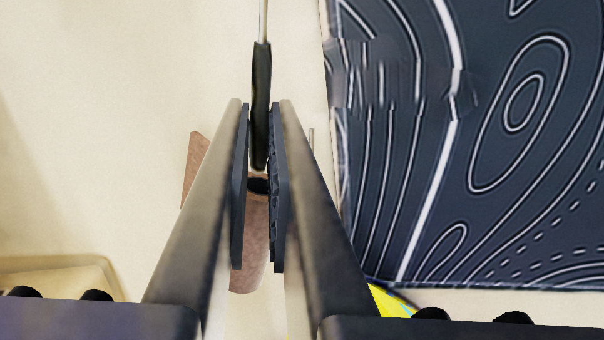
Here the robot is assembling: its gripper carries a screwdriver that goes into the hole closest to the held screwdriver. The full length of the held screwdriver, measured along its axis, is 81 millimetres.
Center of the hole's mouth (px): (259,185)
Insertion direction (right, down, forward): [-0.18, 0.89, 0.42]
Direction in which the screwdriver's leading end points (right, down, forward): [0.01, 0.79, 0.61]
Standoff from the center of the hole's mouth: 6 mm
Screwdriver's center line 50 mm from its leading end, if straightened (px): (292,24)
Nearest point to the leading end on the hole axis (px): (263,171)
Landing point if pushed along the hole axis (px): (254,184)
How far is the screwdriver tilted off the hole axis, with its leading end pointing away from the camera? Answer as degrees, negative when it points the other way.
14
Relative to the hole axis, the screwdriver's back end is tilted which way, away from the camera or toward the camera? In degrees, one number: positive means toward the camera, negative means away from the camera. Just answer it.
14
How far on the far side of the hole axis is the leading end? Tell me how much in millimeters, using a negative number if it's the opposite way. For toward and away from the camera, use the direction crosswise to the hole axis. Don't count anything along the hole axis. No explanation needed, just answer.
0
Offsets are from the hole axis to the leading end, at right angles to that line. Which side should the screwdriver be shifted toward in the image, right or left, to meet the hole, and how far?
Right, 2 mm
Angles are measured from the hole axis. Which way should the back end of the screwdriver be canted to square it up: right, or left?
It should be canted right.
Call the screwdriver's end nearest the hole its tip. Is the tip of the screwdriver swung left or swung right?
It's swung right.
